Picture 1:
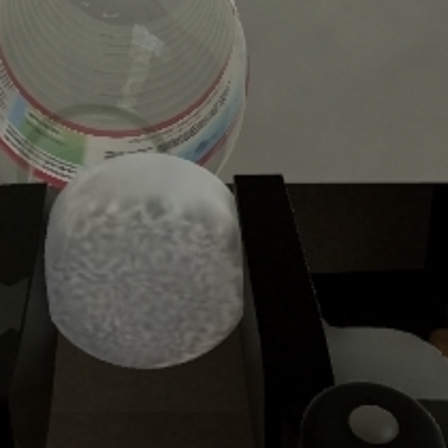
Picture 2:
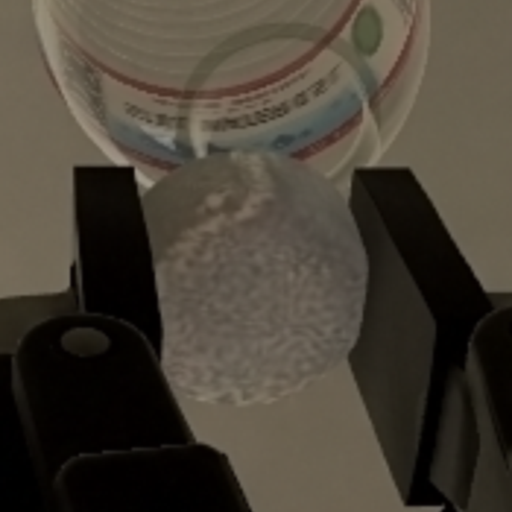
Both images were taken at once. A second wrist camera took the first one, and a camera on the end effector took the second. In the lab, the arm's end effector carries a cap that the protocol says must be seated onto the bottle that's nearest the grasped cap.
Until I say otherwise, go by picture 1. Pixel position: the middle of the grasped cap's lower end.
(146, 239)
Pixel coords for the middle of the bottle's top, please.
(91, 207)
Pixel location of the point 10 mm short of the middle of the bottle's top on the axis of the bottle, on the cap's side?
(87, 242)
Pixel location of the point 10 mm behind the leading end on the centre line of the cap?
(145, 282)
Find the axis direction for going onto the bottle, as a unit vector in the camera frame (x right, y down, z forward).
[0.01, -0.43, 0.90]
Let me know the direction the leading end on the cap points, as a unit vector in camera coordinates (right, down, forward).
[0.02, -0.42, 0.91]
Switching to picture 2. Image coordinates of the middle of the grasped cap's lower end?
(236, 256)
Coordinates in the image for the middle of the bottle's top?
(293, 157)
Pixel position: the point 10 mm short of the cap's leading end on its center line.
(249, 303)
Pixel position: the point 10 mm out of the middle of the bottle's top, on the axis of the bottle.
(308, 194)
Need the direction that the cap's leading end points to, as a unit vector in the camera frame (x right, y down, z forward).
[-0.02, -0.39, 0.92]
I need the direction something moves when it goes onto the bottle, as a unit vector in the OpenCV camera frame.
[-0.02, -0.38, 0.92]
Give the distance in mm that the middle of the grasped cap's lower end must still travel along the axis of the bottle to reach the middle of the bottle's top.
16.8 mm
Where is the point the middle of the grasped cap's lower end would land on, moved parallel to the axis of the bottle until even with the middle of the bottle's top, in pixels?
(218, 189)
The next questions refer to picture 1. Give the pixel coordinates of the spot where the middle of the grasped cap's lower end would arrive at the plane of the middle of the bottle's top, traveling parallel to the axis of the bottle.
(146, 180)
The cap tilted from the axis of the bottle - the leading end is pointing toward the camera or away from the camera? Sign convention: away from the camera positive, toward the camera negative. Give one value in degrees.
1
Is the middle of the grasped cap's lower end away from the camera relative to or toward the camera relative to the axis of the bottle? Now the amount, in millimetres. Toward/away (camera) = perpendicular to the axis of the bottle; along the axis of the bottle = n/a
Toward, 5.7 mm
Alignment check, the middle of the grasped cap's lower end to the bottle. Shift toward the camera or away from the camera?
Away
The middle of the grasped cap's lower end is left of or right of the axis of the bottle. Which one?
Right
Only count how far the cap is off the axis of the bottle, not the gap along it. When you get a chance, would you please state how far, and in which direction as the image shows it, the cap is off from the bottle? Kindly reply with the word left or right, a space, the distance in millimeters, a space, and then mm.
right 8.6 mm
